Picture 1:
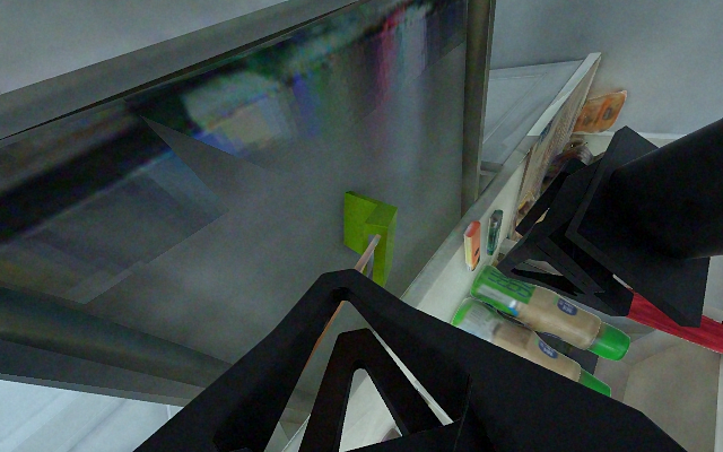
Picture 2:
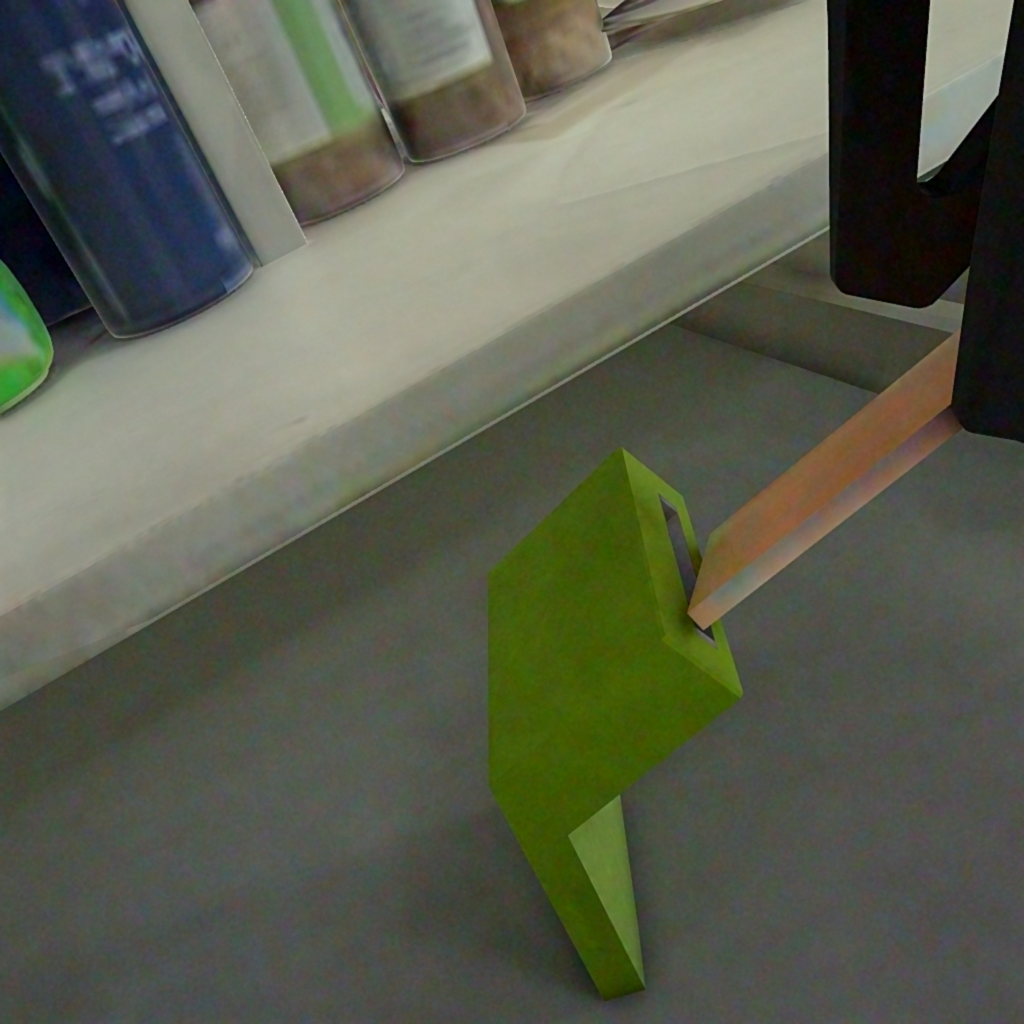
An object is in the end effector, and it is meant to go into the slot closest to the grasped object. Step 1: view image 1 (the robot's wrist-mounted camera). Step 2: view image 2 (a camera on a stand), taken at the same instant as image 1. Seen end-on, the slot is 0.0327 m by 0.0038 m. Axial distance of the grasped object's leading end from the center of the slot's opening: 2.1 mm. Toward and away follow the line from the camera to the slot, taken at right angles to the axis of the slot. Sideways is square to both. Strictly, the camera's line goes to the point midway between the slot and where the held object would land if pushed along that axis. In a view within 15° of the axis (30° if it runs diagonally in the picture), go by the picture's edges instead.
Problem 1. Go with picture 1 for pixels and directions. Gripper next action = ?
Turn the object 20.9° anticlockwise, as seen from its rear end. Move the object 2.5 mm to the right and 4.5 mm away from the viewer. Then slide it straight in.
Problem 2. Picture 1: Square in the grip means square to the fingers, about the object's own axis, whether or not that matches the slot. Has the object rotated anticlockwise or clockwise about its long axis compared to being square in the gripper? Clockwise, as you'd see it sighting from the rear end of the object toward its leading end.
Clockwise
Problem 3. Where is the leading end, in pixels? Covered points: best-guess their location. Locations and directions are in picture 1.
[368, 254]
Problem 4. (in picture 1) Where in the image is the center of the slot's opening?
[370, 260]
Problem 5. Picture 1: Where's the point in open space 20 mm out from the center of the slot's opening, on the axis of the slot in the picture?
[360, 280]
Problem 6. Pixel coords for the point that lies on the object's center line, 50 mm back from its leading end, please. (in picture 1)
[329, 317]
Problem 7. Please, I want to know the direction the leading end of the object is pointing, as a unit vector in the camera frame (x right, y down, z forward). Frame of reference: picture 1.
[0.34, -0.39, 0.85]
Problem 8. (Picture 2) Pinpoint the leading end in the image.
[705, 578]
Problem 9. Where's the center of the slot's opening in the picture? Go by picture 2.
[685, 564]
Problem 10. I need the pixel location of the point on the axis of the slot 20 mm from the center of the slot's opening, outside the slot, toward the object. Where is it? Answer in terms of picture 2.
[790, 471]
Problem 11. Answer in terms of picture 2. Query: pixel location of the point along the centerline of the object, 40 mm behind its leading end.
[945, 385]
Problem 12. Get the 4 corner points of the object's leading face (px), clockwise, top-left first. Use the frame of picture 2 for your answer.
[707, 535], [721, 549], [703, 630], [687, 613]
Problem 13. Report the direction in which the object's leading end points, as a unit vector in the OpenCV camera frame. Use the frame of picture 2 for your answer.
[-0.68, 0.62, 0.38]
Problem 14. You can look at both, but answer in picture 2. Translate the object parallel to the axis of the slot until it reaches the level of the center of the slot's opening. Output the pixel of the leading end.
[694, 587]
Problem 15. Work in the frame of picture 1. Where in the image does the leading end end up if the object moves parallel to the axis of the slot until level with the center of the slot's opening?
[369, 253]
